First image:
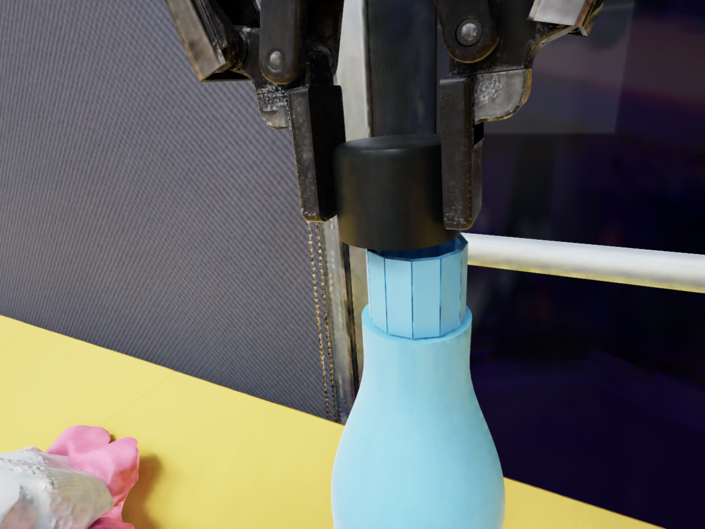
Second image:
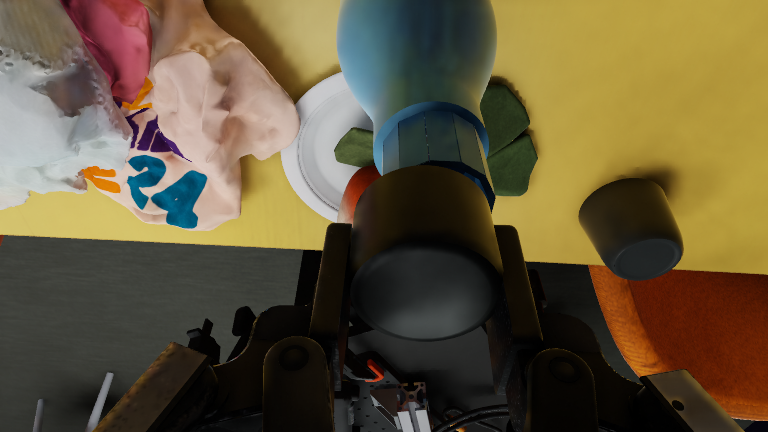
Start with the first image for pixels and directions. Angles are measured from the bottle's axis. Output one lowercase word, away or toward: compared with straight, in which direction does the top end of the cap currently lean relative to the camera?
away

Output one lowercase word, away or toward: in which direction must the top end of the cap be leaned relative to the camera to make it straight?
toward

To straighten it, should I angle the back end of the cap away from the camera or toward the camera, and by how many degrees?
Toward the camera, 3.4 degrees

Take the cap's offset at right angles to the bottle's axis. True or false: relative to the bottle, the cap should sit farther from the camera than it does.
True

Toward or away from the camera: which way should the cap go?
Away from the camera

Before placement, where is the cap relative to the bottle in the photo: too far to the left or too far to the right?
It's too far to the left.

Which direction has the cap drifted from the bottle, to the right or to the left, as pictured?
It has drifted to the left.
